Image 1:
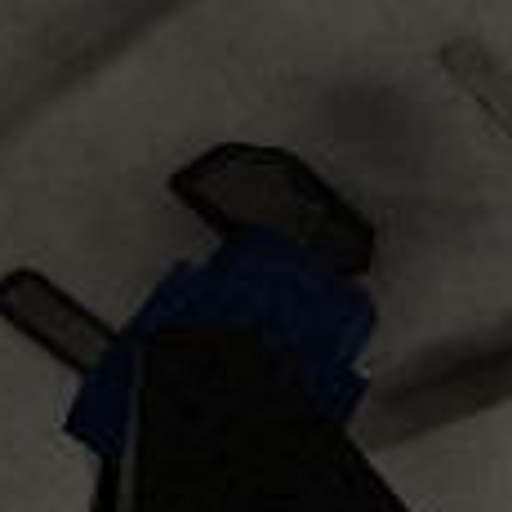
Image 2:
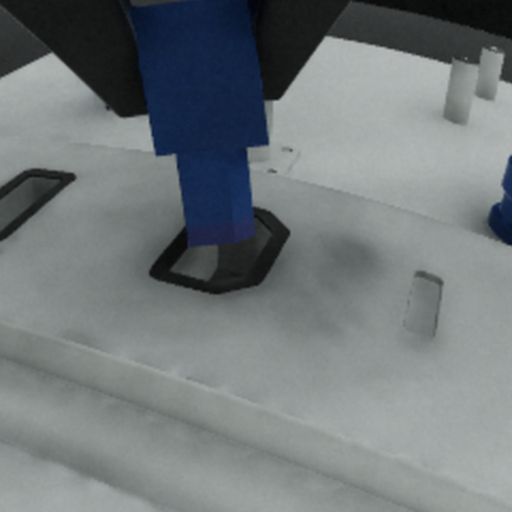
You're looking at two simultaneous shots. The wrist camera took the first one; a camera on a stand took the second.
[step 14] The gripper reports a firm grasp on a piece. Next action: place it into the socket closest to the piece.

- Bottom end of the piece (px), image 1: (304, 277)
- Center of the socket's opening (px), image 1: (281, 219)
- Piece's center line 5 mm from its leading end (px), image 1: (282, 309)
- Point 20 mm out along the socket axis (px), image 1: (252, 367)
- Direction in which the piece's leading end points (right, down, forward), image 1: [0.43, -0.45, 0.78]
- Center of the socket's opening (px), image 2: (227, 243)
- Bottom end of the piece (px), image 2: (218, 225)
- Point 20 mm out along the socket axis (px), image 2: (229, 107)
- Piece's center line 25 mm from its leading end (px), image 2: (188, 30)
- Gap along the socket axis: 0.0053 m
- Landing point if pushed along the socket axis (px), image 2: (217, 259)
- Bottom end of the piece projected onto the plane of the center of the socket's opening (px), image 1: (309, 241)
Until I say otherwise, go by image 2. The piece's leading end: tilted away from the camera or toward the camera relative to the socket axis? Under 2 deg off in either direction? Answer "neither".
Toward
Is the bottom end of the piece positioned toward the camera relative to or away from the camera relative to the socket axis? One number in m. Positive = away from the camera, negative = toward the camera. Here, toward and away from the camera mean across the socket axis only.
-0.0041
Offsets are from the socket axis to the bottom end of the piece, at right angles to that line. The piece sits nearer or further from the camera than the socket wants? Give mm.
Nearer, 4.1 mm.
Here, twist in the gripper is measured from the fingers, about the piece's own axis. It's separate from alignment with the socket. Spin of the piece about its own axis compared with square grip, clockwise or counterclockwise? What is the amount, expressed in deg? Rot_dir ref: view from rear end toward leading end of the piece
Clockwise, 2 deg
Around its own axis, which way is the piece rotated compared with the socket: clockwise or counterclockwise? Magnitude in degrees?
Counterclockwise, 24 deg
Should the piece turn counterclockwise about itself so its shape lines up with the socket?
No
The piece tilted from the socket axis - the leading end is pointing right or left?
Right
